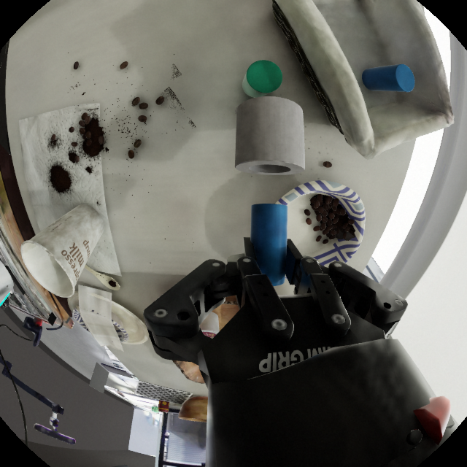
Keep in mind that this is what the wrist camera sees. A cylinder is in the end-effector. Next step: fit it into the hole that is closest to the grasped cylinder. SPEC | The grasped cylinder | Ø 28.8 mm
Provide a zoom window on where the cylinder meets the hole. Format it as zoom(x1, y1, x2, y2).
zoom(190, 130, 380, 320)
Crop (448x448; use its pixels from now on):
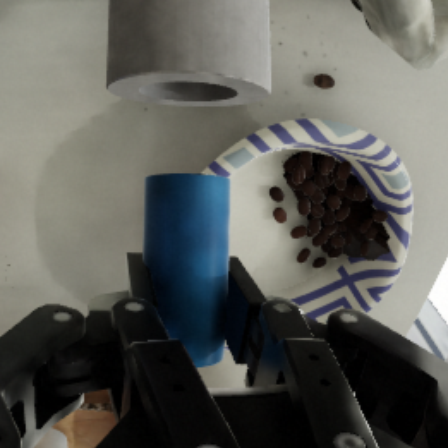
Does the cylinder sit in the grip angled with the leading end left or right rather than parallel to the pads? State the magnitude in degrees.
left, 1°
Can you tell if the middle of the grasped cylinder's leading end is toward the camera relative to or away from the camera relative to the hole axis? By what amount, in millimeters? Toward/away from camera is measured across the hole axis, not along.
Unclear from this view: probably between 2 mm toward and 10 mm away. I'd look again from closer, or from another side.
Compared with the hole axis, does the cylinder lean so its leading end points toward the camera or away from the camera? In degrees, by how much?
away, 5°
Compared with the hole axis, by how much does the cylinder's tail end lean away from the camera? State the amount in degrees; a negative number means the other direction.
-5
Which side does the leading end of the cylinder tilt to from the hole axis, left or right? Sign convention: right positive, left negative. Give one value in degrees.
-1
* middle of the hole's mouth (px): [188, 92]
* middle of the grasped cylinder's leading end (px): [187, 178]
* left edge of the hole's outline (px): [139, 91]
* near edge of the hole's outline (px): [188, 81]
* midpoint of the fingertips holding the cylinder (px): [178, 280]
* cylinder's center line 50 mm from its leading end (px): [183, 327]
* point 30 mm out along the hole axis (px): [185, 183]
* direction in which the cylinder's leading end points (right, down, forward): [0.02, -1.00, -0.03]
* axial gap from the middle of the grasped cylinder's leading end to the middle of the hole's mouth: 28 mm
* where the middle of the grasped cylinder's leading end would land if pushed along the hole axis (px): [189, 94]
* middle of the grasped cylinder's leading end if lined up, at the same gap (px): [186, 177]
